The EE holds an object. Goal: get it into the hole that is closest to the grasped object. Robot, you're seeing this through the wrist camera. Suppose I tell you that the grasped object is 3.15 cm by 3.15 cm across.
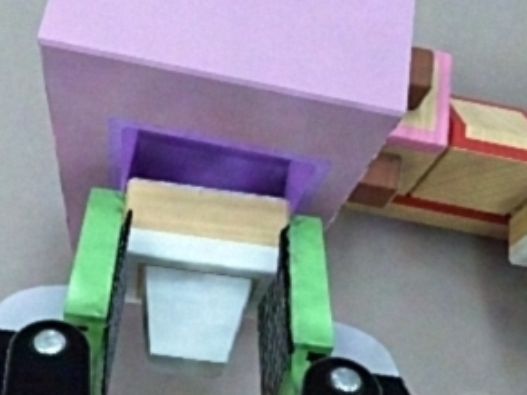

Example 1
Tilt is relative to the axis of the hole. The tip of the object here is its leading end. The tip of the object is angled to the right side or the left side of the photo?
It is angled to the left side.

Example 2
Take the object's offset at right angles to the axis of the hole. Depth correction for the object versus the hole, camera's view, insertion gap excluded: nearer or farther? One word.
nearer

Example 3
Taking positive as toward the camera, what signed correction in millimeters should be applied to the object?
+3.3 mm
